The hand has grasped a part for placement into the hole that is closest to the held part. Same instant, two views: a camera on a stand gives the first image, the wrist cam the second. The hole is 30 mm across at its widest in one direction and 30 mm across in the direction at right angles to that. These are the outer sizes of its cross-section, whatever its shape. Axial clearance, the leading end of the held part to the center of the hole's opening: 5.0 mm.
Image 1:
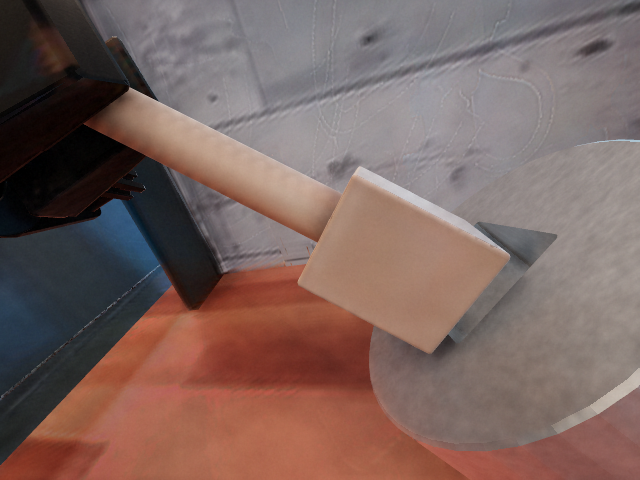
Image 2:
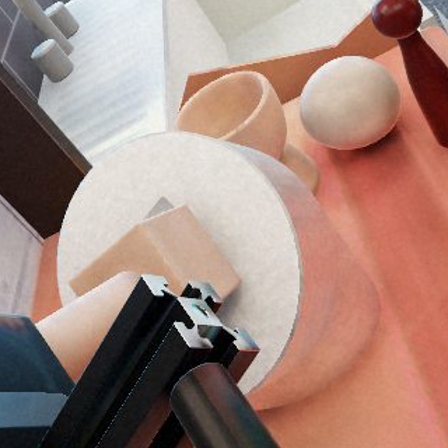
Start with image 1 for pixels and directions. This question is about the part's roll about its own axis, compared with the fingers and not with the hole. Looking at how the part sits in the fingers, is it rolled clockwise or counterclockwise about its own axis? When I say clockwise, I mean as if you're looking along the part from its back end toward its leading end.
clockwise

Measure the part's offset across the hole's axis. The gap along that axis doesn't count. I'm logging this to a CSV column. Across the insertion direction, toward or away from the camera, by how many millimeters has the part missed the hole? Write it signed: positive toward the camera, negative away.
5.6

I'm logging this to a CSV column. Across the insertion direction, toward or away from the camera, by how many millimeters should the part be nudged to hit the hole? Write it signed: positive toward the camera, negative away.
-5.6

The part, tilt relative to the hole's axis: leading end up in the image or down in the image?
up

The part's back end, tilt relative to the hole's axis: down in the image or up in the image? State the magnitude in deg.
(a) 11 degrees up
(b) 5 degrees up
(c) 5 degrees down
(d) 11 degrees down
d

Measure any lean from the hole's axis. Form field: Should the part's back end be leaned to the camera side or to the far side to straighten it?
The back end should be leaned 3° to the camera side.

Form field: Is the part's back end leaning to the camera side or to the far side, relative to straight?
The back end leans 3° to the far side.

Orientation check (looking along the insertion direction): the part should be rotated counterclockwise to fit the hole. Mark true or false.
True

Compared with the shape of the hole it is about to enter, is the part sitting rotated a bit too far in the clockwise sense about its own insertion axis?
Yes

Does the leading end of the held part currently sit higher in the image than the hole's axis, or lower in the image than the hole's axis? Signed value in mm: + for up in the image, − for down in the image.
-4.5

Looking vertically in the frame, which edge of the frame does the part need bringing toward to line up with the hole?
The top edge
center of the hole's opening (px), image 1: (469,272)
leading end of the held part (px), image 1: (451,281)
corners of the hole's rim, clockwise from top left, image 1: (478,221), (560,234), (457,345), (413,295)
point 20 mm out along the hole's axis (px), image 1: (410,225)
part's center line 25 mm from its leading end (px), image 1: (359,233)
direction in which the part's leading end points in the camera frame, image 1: [0.89, 0.46, -0.01]
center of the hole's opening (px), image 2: (166,267)
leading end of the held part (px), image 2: (180,267)
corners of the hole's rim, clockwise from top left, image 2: (162,194), (233,266), (169,342), (105,267)
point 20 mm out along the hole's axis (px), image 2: (132,270)
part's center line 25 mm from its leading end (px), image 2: (145,290)
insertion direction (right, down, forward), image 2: [0.52, 0.18, 0.83]
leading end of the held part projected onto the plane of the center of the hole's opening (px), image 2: (187,266)
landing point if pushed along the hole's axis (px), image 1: (466,293)

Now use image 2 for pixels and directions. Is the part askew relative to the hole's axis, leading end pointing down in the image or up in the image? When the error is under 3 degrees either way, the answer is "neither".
up
